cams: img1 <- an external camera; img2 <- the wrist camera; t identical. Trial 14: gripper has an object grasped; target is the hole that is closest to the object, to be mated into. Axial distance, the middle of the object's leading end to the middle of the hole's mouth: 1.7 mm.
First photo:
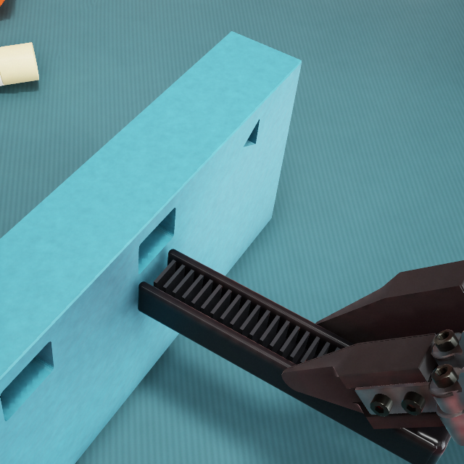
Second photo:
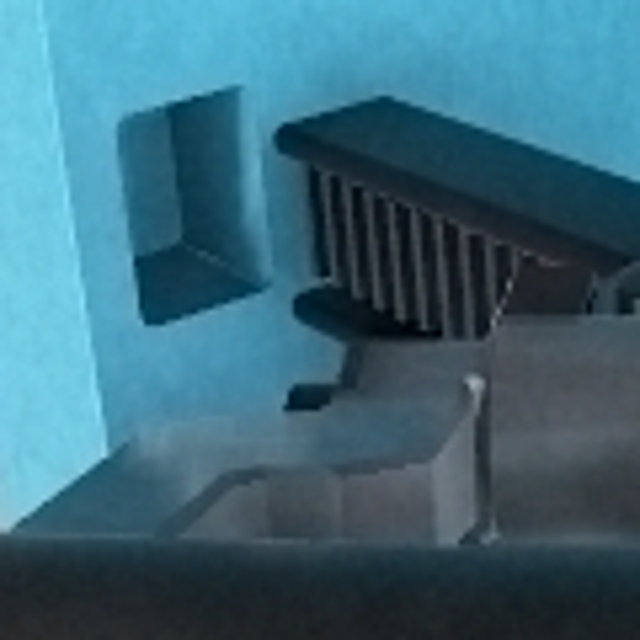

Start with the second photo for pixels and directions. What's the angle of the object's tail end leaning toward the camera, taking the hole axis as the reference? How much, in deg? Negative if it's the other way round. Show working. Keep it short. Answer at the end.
Leading end at x=337, y=206
20 mm back along its center line: x=458, y=257
If it were straight, that would be at x=456, y=257
The difference has a component of 1.9 px away from the camera
At about 8.55 px/mm, that's 1.9 / 8.55 = 0.2 mm
Its tail end leans asin(0.2 / 20) = 1° that way, so its leading end points toward the camera
=> -1
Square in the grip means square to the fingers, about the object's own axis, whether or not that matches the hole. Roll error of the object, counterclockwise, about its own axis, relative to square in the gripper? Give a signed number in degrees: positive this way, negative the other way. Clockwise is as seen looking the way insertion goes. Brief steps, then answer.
Across its leading end, its midline runs from x=327, y=106 to x=346, y=302
Square in the fingers, that would run from x=328, y=106 to x=346, y=303
So it's rolled about 1° counterclockwise
=> 1
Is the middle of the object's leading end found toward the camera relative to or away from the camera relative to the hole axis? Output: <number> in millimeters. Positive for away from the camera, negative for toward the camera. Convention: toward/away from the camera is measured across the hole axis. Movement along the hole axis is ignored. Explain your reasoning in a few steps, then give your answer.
The second photo: leading end at x=337, y=206, hole at x=196, y=206
The first photo: leading end at x=153, y=278, hole at x=157, y=240
Let g be the gap along the axis, d the offset away from the second photo's camera, and s the offset downward in the second photo
s ≈ -5.5 mm
In the second photo it looks 12.4 mm out along the axis: 0.54 g + 0.84 d + 0.02 s = 12.4
In the first photo it looks 4.8 mm out along the axis: 0.94 g + 0.1 d - 0.34 s = 4.8
Solving: g = 1.6 mm, d = 13.8 mm
=> 13.8
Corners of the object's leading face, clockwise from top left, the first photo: x=171, y=245, x=169, y=272, x=135, y=311, x=136, y=284
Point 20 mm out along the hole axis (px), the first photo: x=209, y=267
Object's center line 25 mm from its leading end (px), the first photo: x=217, y=313
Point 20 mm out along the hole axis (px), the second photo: x=308, y=259
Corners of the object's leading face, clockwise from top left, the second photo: x=265, y=124, x=387, y=90, x=404, y=283, x=287, y=322
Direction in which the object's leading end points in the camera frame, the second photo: [-0.57, -0.26, 0.78]
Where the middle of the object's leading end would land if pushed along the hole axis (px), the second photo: x=328, y=202
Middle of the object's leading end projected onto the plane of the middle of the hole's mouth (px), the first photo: x=149, y=276
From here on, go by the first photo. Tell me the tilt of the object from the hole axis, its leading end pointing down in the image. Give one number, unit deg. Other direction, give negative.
-1
